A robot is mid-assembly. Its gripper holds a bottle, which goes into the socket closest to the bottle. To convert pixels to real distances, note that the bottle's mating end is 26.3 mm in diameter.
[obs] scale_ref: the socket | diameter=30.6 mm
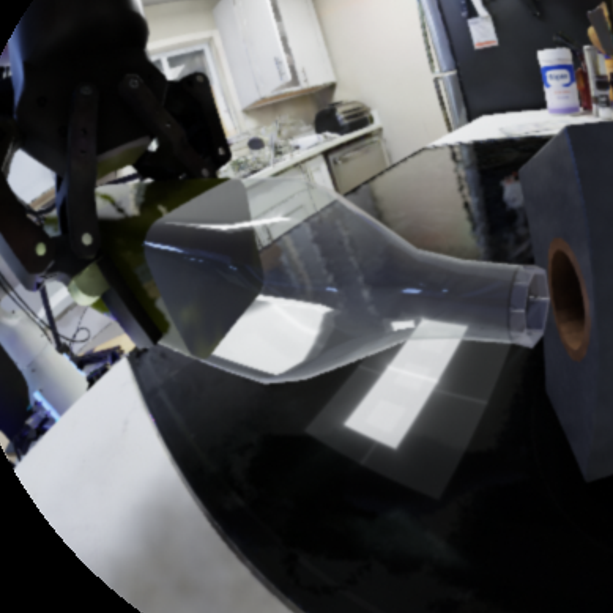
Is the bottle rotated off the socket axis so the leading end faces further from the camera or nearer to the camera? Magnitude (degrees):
7° further

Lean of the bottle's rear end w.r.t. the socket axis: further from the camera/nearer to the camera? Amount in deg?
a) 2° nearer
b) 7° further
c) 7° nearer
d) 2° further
c

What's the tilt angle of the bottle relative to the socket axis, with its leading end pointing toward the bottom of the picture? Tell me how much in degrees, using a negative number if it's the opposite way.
15

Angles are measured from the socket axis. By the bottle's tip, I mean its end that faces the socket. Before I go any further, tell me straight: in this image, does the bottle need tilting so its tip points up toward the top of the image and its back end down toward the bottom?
Yes

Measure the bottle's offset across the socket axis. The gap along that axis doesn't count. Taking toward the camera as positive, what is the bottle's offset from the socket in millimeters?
-3.3 mm

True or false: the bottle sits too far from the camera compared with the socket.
True

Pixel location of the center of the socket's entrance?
(566, 299)

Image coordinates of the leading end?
(535, 305)

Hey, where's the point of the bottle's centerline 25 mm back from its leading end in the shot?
(456, 299)

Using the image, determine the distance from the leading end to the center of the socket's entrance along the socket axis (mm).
9.3

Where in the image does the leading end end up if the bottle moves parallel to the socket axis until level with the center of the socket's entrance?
(563, 299)
